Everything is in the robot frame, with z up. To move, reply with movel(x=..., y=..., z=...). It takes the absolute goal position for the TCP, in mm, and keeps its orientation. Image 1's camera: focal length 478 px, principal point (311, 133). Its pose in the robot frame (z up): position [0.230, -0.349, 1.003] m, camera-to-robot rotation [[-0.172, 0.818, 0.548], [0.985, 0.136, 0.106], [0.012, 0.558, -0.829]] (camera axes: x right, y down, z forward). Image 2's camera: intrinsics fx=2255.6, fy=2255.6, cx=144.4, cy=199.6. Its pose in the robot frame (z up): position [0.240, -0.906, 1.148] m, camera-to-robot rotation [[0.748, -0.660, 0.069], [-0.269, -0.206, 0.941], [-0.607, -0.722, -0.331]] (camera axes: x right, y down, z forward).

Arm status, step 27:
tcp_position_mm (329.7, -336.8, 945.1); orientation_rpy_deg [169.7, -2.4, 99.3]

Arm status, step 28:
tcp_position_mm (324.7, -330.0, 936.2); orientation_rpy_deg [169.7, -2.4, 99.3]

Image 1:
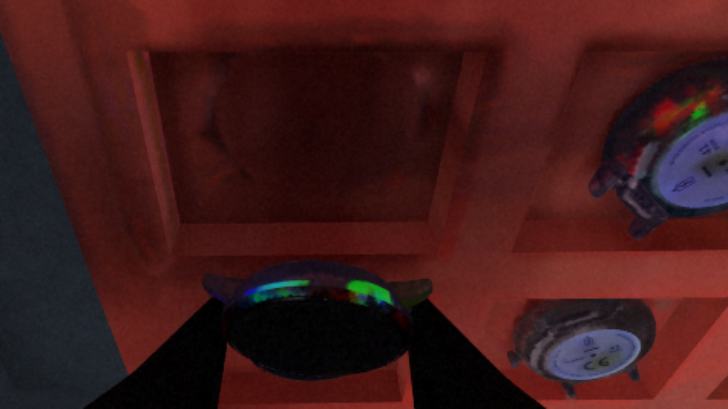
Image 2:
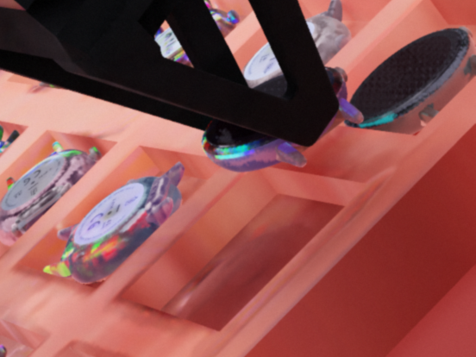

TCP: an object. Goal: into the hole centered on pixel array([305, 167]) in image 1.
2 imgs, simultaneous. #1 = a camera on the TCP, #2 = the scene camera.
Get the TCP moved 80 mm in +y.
movel(x=324.7, y=-250.0, z=936.2)

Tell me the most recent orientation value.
[169.7, -2.4, 99.3]

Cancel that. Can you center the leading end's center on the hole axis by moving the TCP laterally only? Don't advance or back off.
movel(x=295.6, y=-337.8, z=936.2)

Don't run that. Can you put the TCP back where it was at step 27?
movel(x=329.7, y=-336.8, z=945.1)
